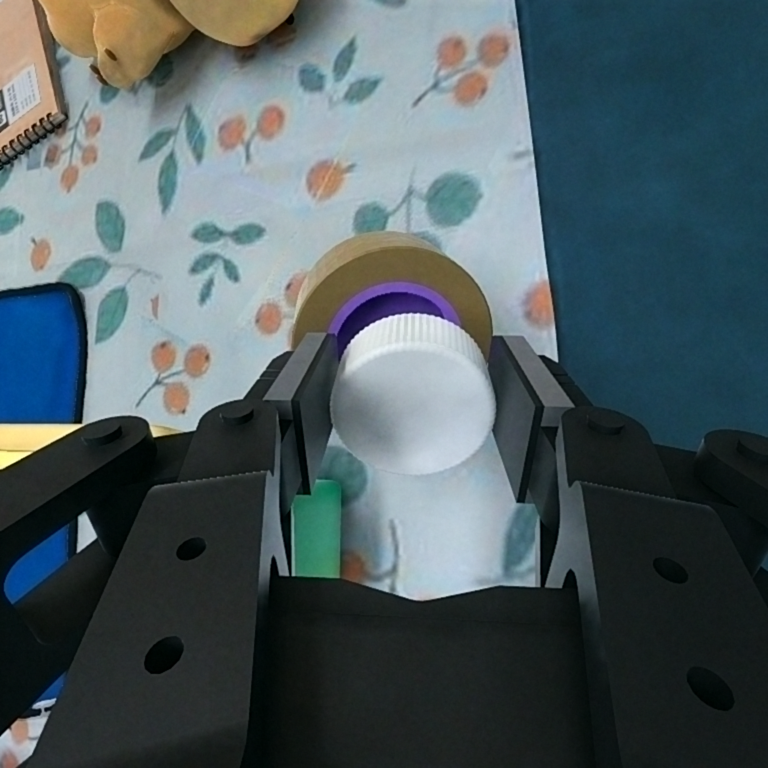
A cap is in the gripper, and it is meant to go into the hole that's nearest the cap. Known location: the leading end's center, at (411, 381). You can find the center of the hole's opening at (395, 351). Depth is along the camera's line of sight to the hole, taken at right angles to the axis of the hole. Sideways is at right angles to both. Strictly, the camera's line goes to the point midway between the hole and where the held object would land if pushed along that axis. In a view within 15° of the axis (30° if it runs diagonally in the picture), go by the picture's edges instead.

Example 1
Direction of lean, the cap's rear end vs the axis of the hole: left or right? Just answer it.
Left

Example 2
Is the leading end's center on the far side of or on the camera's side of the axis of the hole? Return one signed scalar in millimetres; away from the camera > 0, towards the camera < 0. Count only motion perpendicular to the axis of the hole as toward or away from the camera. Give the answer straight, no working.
-3.5

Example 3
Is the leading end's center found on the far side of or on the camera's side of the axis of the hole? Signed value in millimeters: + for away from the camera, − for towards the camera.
-3.5

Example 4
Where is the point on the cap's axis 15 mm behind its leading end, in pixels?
(411, 414)

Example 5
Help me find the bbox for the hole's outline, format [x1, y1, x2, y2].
[334, 292, 454, 403]

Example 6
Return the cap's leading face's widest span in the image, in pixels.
149 px

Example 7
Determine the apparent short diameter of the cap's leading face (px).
125 px

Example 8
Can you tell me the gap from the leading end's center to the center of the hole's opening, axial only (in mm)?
27.9 mm

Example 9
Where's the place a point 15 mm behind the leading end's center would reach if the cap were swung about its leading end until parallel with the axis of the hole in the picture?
(424, 411)

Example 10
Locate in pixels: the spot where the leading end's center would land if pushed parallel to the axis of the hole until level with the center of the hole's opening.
(395, 341)

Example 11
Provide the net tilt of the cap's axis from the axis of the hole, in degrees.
11.9 deg
